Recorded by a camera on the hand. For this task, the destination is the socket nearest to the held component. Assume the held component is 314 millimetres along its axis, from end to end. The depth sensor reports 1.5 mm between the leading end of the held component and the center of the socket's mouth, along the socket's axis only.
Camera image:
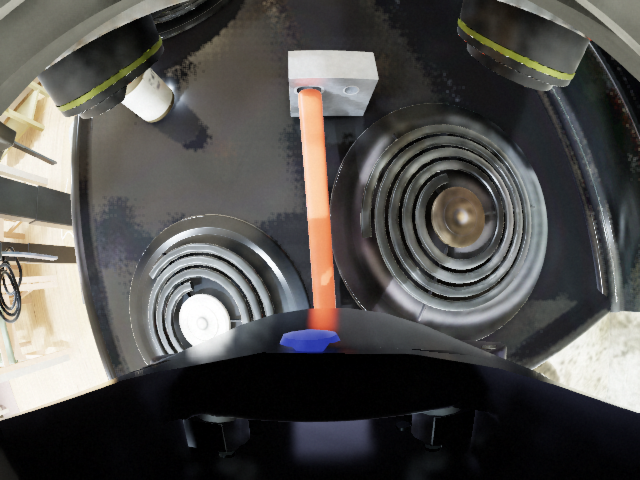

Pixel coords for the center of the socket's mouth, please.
[309, 90]
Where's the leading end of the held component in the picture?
[309, 90]
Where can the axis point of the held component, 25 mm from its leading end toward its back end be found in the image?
[311, 119]
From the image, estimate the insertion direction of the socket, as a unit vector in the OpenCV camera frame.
[-0.06, -1.00, 0.07]
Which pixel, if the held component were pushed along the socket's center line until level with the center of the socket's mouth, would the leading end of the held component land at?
[309, 88]
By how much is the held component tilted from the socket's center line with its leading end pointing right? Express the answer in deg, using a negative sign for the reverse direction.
-1
